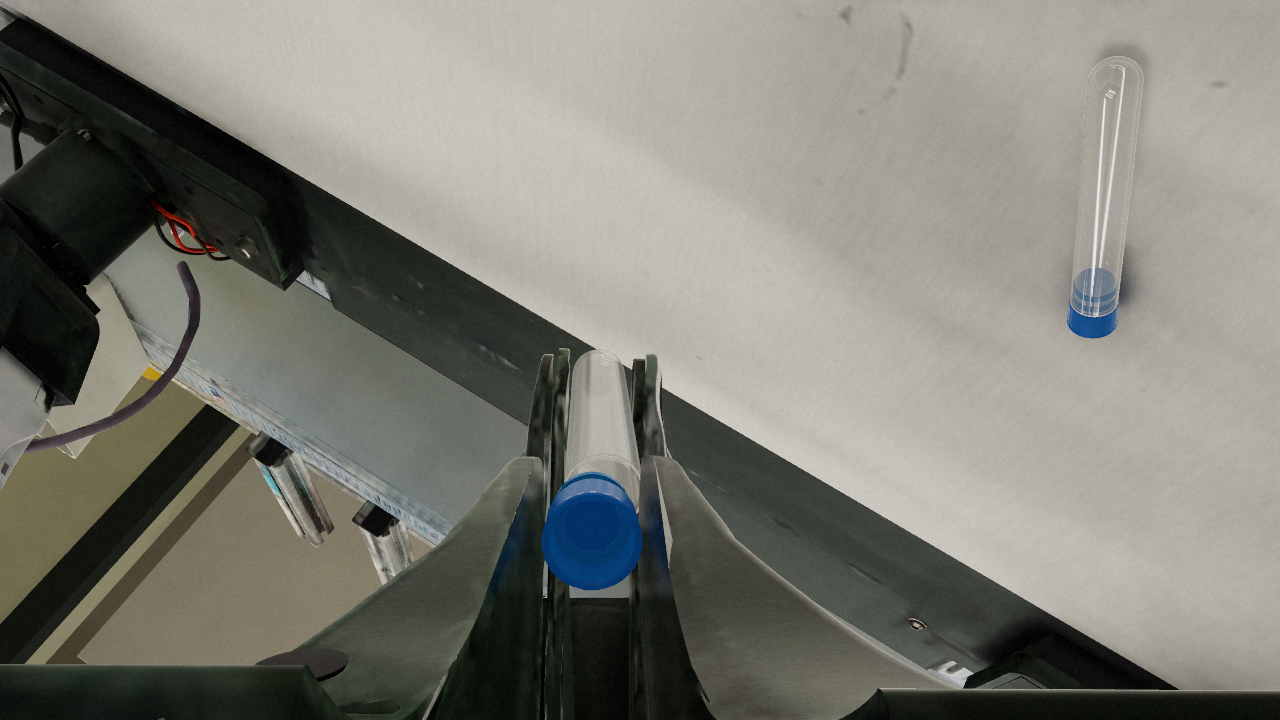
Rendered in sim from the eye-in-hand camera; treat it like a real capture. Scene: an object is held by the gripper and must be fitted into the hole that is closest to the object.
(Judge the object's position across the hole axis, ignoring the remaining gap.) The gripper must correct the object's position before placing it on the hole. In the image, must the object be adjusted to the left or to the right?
To the right

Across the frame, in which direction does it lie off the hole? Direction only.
left

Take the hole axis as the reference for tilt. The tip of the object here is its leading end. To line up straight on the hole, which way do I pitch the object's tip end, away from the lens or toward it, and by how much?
Toward the lens, 6°

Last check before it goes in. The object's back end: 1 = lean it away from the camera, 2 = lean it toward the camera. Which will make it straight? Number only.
1

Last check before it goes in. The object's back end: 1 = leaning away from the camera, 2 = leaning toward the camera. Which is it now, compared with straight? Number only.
2
